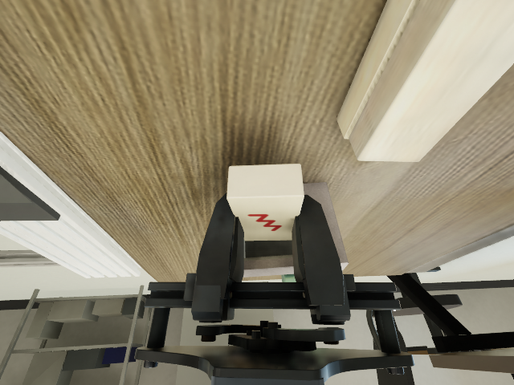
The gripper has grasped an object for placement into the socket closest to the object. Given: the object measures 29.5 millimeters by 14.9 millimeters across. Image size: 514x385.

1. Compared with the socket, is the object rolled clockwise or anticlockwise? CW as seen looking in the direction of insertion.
clockwise

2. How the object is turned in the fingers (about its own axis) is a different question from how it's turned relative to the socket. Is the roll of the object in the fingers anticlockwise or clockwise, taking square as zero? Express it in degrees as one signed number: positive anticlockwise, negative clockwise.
1

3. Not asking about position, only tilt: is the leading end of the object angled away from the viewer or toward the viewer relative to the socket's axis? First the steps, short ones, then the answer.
Leading end at (268, 228)
50 mm back along its center line: (266, 192)
If it were straight, that would be at (265, 179)
The difference has a component of 11.9 px toward the viewer
At about 1.89 px/mm, that's 11.9 / 1.89 = 6.3 mm
Its back end leans asin(6.3 / 50) = 7° that way, so its leading end points away from the viewer
Answer: away

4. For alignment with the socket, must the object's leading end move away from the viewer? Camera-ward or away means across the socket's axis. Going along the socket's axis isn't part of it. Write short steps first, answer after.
Leading end at (268, 228), socket at (268, 243)
Gap along the axis ≈ 3.6 mm
Pushed straight in, it lands at (268, 231)
Its miss has a component of 11.7 px away from the viewer
Scale that way ≈ 1.51 px/mm
Offset = 11.7 / 1.51 = 7.7 mm
Answer: no

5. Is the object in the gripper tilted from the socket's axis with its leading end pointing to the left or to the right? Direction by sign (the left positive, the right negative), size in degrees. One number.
0
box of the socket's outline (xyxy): [243, 228, 296, 258]
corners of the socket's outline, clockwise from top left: (243, 232), (292, 228), (296, 254), (243, 258)
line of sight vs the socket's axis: 22°
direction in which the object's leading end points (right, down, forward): [0.06, 0.45, 0.89]
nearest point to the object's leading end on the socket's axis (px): (268, 240)
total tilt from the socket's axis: 7°
